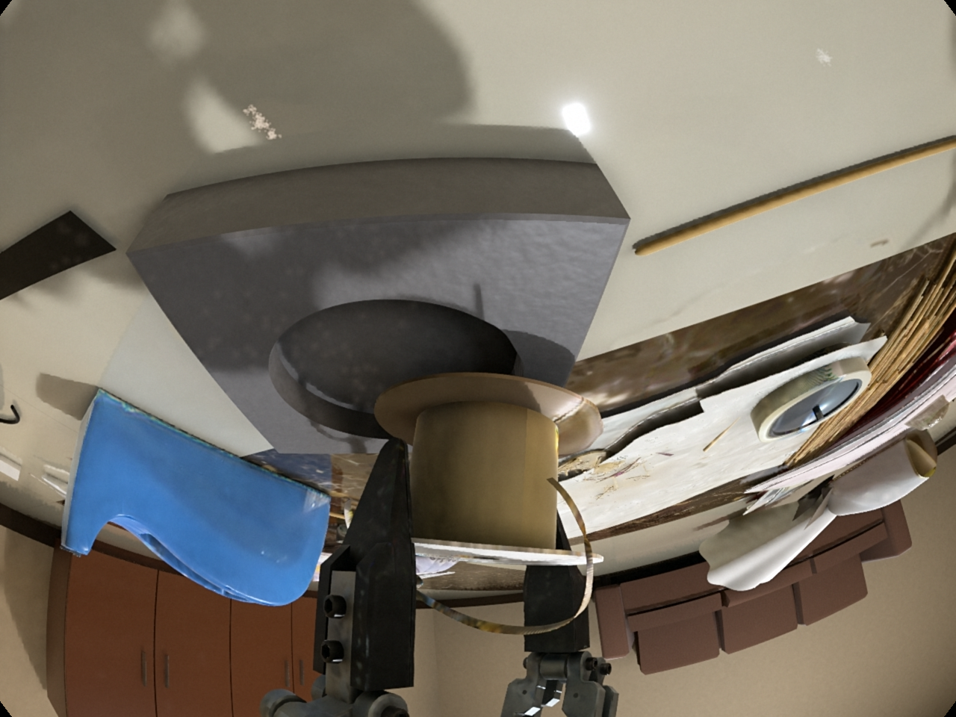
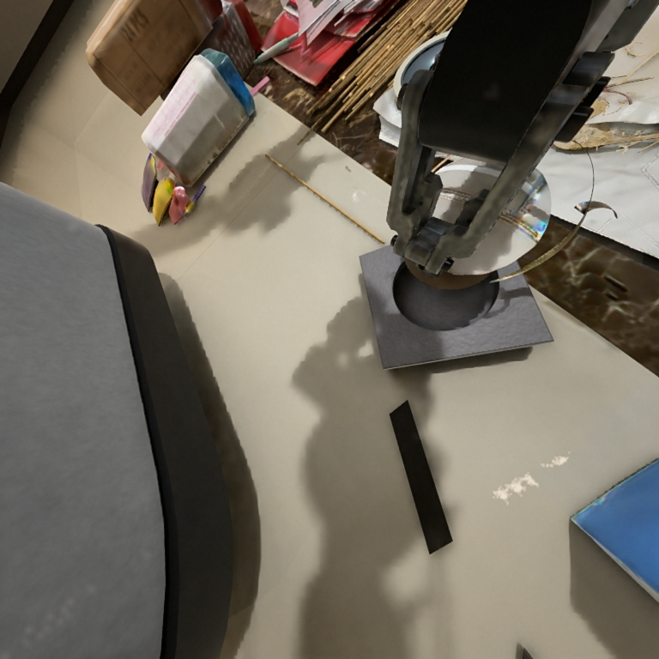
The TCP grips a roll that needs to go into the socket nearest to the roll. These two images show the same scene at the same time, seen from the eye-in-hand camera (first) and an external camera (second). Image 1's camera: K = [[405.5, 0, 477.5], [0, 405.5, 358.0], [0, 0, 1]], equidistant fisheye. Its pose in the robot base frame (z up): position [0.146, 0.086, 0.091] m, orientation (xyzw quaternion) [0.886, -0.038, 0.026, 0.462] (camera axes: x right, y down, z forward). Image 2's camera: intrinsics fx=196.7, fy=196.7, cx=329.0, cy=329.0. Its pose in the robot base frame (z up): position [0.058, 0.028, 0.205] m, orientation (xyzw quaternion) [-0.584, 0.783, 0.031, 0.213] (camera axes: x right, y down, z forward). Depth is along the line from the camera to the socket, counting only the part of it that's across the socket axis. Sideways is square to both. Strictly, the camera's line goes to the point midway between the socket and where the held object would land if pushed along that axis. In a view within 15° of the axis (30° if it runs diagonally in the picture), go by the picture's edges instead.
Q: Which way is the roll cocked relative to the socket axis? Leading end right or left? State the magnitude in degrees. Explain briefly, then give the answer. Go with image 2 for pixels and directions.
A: Leading end at [451, 244]
50 mm back along its center line: [479, 204]
If it were straight, that would be at [467, 195]
The difference has a component of 14.9 px right
At about 1.96 px/mm, that's 14.9 / 1.96 = 7.6 mm
Its tail end leans asin(7.6 / 50) = 9° that way, so its leading end points left
=> left, 9 degrees

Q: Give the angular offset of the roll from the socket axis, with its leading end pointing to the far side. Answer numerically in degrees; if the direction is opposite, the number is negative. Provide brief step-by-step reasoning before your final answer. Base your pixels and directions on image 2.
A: Leading end at [451, 244]
50 mm back along its center line: [479, 204]
If it were straight, that would be at [467, 195]
The difference has a component of 8.1 px to the near side
At about 1.59 px/mm, that's 8.1 / 1.59 = 5.1 mm
Its tail end leans asin(5.1 / 50) = 6° that way, so its leading end points to the far side
=> 6

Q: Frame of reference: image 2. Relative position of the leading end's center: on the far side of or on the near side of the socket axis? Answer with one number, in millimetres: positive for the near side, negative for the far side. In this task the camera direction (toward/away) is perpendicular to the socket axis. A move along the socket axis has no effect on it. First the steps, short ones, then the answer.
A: Image 2: leading end at [451, 244], socket at [441, 284]
Image 1: leading end at [488, 428], socket at [396, 388]
Let g be the gap along the axis, d the offset away from image 2's camera, and s the offset to the right in image 2
s ≈ -2.4 mm
In image 2 it looks 32.9 mm out along the axis: 0.4 g + 0.91 d + 0.01 s = 32.9
In image 1 it looks 12.5 mm out along the axis: 0.86 g + 0.2 d + 0.47 s = 12.5
Solving: g = 8.3 mm, d = 32.5 mm
=> -32.5
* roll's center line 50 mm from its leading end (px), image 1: [475, 580]
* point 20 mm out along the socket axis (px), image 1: [395, 447]
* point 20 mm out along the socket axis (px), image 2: [445, 274]
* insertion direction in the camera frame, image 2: [0.37, 0.20, 0.91]
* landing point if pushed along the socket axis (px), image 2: [449, 249]
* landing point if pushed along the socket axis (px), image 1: [486, 406]

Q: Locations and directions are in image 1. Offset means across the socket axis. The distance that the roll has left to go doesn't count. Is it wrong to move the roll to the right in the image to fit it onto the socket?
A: Yes

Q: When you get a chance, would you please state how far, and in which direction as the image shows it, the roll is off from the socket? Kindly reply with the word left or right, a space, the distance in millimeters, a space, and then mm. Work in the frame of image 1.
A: right 29.1 mm
